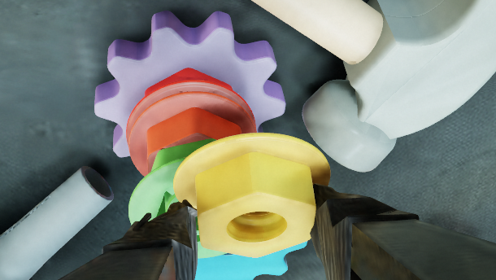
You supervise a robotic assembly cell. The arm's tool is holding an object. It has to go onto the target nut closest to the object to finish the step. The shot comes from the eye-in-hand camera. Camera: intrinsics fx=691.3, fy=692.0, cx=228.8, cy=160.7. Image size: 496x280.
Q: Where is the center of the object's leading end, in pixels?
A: [251, 178]
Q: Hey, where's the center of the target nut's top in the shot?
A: [200, 213]
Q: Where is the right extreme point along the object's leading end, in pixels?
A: [329, 171]
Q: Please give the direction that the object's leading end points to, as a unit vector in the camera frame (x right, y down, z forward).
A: [-0.07, -0.81, 0.58]
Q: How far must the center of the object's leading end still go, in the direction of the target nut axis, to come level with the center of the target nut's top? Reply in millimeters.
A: 7 mm
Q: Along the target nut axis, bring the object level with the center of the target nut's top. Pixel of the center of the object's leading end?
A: [248, 159]
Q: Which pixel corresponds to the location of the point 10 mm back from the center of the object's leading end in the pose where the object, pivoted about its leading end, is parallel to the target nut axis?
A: [257, 211]
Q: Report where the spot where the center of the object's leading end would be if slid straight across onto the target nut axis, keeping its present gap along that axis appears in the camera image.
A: [202, 233]
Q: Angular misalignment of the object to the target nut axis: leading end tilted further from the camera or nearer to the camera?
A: Nearer
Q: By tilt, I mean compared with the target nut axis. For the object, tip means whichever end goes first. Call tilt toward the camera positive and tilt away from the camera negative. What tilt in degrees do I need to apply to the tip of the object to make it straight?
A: -13°
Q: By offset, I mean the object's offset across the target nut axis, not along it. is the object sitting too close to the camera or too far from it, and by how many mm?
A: too close to the camera, 15 mm
